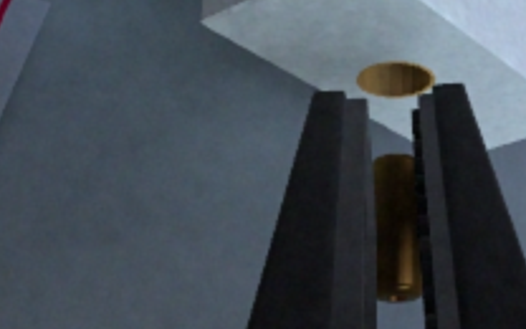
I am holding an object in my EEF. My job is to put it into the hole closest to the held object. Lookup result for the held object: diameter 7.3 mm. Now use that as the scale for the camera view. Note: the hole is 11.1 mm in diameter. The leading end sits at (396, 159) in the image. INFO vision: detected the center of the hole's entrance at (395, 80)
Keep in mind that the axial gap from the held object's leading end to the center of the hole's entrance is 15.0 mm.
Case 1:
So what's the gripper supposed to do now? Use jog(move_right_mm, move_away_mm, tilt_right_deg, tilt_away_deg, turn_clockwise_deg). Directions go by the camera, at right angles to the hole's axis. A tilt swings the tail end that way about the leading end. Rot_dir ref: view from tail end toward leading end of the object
jog(0.1, 4.1, 0, -3, 0)
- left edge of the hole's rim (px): (360, 80)
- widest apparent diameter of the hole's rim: 70 px
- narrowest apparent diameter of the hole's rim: 33 px
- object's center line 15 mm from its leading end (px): (397, 264)
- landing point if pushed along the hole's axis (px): (395, 68)
